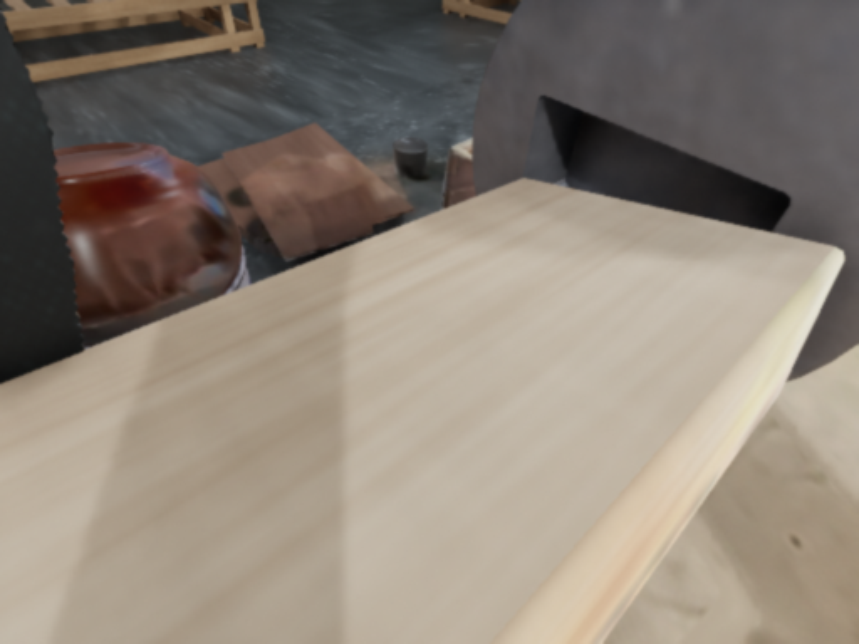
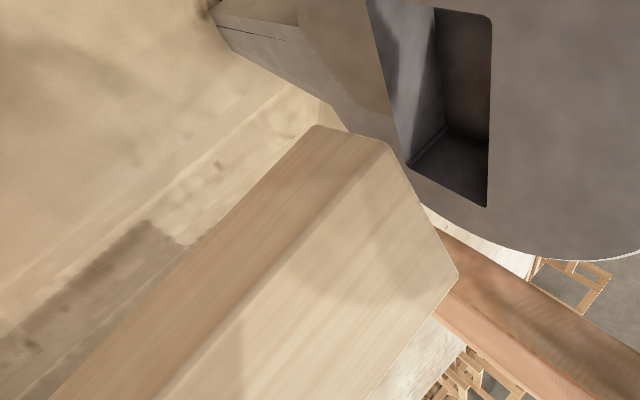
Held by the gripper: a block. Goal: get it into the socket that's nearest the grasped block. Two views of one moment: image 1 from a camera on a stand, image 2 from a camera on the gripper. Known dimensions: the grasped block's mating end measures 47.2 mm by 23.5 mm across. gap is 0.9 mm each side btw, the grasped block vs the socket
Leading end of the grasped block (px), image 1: x=635, y=272
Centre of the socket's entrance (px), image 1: x=621, y=201
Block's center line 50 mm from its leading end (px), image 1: x=390, y=444
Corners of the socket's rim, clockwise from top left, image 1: x=539, y=93, x=795, y=197, x=711, y=319, x=517, y=204
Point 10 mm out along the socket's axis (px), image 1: x=589, y=218
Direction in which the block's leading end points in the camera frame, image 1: [0.75, -0.42, 0.52]
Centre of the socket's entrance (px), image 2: x=433, y=117
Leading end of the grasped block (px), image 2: x=393, y=203
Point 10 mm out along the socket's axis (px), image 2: x=402, y=148
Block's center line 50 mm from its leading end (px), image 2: x=242, y=379
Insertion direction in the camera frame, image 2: [0.71, -0.68, 0.19]
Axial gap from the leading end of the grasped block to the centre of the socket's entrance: 16 mm
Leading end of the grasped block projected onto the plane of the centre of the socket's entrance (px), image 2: x=436, y=158
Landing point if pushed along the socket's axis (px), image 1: x=686, y=239
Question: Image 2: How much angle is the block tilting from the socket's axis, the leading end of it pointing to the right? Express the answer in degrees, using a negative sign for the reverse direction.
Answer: -4
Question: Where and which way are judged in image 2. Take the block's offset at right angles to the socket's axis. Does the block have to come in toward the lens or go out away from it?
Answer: in
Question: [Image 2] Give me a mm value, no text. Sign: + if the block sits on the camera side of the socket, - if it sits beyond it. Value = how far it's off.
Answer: -12
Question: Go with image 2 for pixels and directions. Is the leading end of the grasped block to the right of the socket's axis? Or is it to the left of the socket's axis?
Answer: Right
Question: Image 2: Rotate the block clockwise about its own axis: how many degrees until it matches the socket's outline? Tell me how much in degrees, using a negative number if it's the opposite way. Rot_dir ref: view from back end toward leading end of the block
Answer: 13
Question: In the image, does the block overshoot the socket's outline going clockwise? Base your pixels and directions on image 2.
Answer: No.
